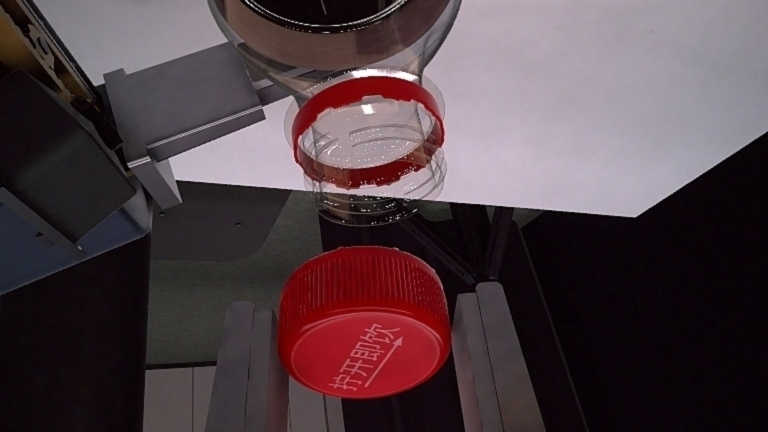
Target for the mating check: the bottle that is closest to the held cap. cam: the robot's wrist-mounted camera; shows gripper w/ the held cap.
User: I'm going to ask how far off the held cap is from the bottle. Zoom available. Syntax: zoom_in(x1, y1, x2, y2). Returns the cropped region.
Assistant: zoom_in(220, 20, 580, 380)
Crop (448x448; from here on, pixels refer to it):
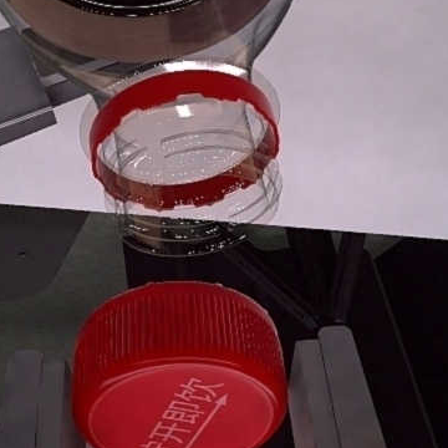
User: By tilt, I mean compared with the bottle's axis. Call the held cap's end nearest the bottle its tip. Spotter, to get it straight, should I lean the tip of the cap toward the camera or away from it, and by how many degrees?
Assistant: Toward the camera, 19°
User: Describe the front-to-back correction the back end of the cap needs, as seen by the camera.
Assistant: Leaning away from the camera
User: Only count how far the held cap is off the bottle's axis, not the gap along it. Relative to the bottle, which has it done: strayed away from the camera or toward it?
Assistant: away
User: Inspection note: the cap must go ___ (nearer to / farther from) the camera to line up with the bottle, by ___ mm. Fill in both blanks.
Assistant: Nearer to, 7.4 mm
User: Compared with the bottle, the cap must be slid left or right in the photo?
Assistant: Right
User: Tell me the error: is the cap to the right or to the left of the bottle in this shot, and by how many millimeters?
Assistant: To the left, 6.3 millimeters
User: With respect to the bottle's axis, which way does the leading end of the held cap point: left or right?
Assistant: right
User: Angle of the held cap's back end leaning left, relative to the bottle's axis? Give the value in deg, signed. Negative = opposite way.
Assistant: +4
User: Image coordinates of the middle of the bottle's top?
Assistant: x=198, y=217
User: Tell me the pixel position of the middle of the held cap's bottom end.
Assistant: x=177, y=348
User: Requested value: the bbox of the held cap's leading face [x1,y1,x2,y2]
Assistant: [76, 278, 277, 405]
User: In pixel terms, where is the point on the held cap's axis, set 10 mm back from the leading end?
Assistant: x=180, y=406
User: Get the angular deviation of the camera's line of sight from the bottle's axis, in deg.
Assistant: 60 degrees
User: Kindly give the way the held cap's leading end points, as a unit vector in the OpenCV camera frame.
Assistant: [-0.07, -0.68, 0.73]
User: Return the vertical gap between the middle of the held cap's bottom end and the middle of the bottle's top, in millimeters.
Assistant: 17.2 mm
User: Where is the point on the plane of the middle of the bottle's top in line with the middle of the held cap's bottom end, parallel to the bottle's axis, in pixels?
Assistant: x=162, y=247
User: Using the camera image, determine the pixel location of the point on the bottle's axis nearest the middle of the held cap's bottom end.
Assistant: x=217, y=322
